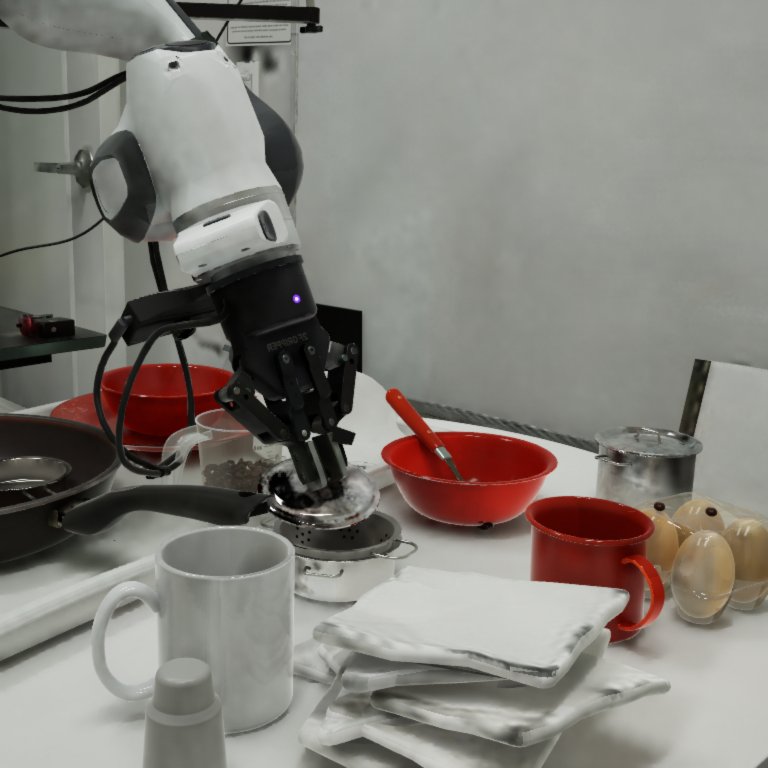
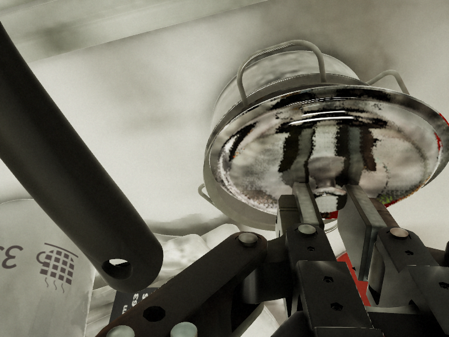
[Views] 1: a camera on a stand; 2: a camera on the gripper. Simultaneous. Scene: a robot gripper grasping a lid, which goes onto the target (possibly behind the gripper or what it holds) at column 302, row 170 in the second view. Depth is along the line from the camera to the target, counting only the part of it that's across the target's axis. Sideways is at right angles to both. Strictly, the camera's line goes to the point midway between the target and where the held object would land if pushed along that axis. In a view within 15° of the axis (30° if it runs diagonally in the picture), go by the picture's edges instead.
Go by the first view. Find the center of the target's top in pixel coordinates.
(337, 527)
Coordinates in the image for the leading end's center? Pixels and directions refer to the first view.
(318, 491)
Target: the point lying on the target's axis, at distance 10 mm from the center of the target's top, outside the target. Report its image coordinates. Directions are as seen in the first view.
(337, 514)
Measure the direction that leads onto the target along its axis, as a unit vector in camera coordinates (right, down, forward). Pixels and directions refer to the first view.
[-0.03, 0.97, 0.23]
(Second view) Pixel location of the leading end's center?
(323, 165)
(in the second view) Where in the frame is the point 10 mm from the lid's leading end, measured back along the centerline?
(325, 185)
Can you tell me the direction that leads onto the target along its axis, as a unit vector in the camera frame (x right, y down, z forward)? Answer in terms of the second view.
[-0.09, -0.68, 0.72]
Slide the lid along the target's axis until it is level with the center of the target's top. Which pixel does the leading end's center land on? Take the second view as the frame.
(310, 132)
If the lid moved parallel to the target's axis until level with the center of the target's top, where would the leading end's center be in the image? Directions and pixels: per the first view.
(318, 518)
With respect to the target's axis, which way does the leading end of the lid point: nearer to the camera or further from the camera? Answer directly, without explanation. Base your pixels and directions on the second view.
nearer
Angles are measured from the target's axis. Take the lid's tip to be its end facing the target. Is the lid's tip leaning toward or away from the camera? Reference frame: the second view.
It's leaning toward the camera.
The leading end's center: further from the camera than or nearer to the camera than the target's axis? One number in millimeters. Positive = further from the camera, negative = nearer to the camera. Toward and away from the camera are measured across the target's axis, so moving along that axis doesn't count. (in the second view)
-21.8
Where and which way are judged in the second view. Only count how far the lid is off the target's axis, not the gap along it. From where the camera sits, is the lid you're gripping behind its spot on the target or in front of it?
In front
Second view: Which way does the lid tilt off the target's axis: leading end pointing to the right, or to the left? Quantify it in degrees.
13° right
